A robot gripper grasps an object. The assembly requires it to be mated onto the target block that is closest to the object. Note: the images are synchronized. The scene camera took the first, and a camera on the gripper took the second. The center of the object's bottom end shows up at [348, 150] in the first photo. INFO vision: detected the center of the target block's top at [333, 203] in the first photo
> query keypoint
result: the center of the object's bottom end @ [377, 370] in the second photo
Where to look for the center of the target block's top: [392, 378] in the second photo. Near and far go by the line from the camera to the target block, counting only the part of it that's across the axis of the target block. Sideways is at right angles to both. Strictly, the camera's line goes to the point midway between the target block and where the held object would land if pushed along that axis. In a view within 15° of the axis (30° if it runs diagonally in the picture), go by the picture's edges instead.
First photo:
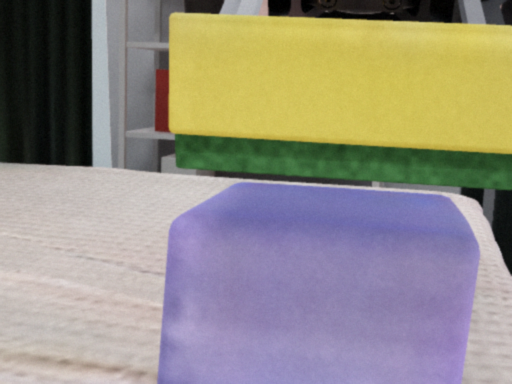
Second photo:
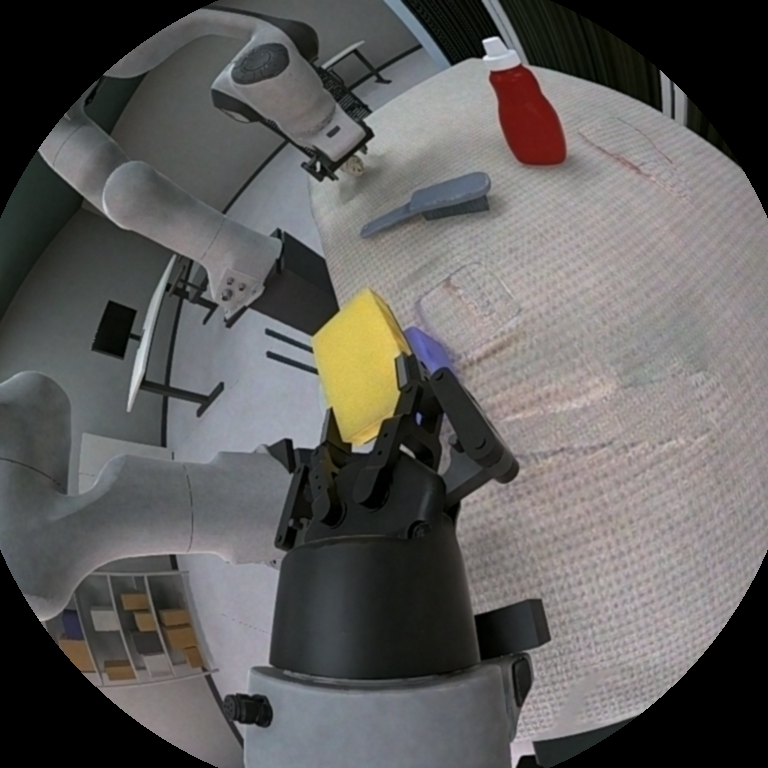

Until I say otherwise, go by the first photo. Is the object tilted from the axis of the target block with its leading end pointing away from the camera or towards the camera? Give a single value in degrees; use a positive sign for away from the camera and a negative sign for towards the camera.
1
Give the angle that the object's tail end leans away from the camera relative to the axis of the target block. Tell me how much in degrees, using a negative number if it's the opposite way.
-1
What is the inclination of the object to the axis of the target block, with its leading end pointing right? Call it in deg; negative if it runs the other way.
-1
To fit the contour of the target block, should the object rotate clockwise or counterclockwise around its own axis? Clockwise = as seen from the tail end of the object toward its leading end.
Clockwise
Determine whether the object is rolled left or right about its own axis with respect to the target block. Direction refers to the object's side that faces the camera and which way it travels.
Right
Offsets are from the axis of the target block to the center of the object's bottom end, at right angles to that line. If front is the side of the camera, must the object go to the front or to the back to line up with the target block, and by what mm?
To the back, 5 mm.
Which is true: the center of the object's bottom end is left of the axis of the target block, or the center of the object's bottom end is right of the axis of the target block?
Right
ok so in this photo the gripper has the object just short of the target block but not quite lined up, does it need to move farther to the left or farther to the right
farther to the left
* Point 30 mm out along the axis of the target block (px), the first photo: [339, 89]
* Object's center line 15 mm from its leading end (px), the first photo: [352, 91]
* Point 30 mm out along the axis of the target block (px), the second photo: [370, 368]
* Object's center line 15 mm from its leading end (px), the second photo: [365, 365]
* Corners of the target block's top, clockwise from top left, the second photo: [352, 366], [411, 323], [444, 393], [373, 433]
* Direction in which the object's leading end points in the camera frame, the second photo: [0.58, 0.24, 0.78]
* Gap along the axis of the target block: 15 mm
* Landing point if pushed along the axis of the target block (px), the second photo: [387, 375]
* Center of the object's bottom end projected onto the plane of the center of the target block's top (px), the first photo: [345, 207]
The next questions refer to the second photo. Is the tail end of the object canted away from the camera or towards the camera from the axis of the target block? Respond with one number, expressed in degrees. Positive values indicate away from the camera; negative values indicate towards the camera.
2
